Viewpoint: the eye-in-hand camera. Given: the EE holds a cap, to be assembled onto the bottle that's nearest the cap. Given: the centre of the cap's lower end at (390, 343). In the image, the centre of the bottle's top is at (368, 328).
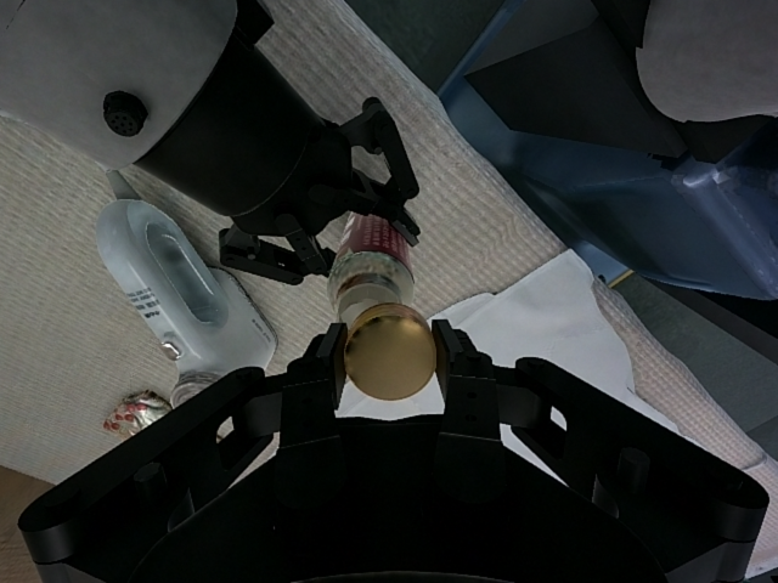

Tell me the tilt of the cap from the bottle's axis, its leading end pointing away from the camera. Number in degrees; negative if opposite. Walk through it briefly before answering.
Leading end at (390, 343)
10 mm back along its center line: (390, 352)
If it were straight, that would be at (390, 356)
The difference has a component of 4.1 px toward the camera
At about 1.75 px/mm, that's 4.1 / 1.75 = 2.3 mm
Its rear end leans asin(2.3 / 10) = 13° that way, so its leading end points away from the camera
Final answer: 13

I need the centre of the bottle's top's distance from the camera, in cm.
17.3 cm

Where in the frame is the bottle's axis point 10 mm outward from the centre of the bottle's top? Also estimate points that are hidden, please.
(367, 339)

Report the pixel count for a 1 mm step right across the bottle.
2.0

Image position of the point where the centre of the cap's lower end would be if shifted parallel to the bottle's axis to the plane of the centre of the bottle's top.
(389, 328)

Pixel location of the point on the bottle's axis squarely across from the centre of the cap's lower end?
(367, 343)

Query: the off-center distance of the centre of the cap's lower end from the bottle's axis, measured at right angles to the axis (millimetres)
10.8 mm
